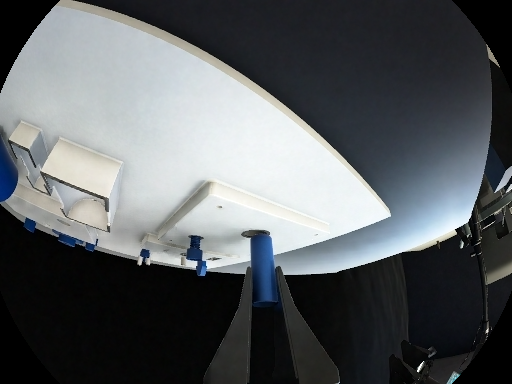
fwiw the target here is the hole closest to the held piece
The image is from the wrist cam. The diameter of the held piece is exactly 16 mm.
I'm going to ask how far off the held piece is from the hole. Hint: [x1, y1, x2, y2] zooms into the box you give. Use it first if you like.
[200, 200, 310, 310]
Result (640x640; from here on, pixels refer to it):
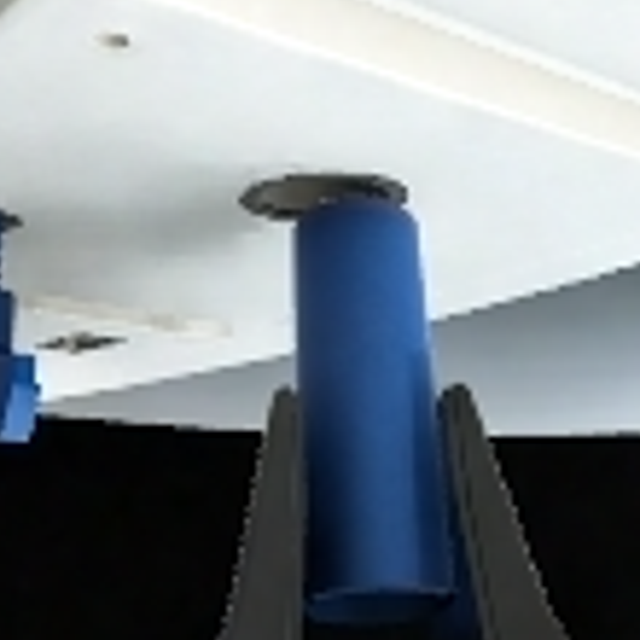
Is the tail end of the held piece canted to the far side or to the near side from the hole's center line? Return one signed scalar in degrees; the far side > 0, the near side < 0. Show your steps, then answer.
If it were straight, the held piece would be seen about 74° from end-on
It's seen about 56° from end-on
Its tail end leans 74 - 56 = 18° to the near side, so its leading end points to the far side
So: -18
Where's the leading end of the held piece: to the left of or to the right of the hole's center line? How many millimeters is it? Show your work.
Leading end at x=355, y=229, hole at x=324, y=199
Gap along the axis ≈ 4.2 mm
Pushed straight in, it lands at x=353, y=198
Its miss has a component of 29.4 px right
Scale that way ≈ 7.82 px/mm
Offset = 29.4 / 7.82 = 3.8 mm
So: 3.8 mm right
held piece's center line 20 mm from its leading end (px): x=363, y=369
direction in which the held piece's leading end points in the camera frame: [-0.03, -0.66, 0.75]
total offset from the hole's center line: 3.8 mm
